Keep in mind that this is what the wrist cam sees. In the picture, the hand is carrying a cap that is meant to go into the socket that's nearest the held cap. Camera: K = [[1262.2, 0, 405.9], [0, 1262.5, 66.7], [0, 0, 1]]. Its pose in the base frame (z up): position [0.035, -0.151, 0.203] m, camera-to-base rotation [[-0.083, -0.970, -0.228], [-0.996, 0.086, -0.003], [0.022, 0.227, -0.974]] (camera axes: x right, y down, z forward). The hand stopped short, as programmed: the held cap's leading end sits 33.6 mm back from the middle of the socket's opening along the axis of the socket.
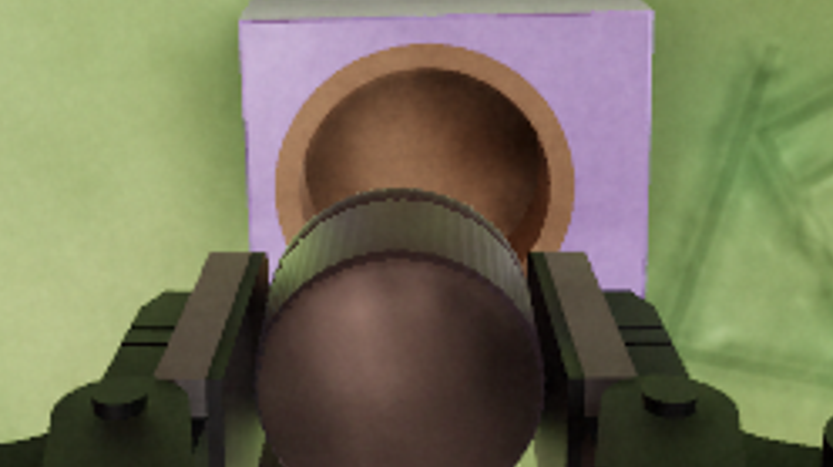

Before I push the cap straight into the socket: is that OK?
No. Shift the cap 5 mm to the right and 4 mm toward the viewer. Then slide it straight in.
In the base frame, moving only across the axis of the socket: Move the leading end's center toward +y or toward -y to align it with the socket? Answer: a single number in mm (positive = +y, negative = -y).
-5
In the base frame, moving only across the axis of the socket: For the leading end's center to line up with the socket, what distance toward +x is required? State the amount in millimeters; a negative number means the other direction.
4
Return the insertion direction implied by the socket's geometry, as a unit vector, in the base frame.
[0.00, 0.00, -1.00]
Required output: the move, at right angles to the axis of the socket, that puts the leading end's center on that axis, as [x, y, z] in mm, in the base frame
[3.8, -4.8, 0.0]
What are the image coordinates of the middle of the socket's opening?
(425, 190)
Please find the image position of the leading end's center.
(399, 309)
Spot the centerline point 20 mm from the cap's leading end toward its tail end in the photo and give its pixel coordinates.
(399, 383)
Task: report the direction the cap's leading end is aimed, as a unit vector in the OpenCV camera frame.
[0.00, -0.22, 0.98]
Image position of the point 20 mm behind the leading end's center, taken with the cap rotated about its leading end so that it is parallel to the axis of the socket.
(402, 384)
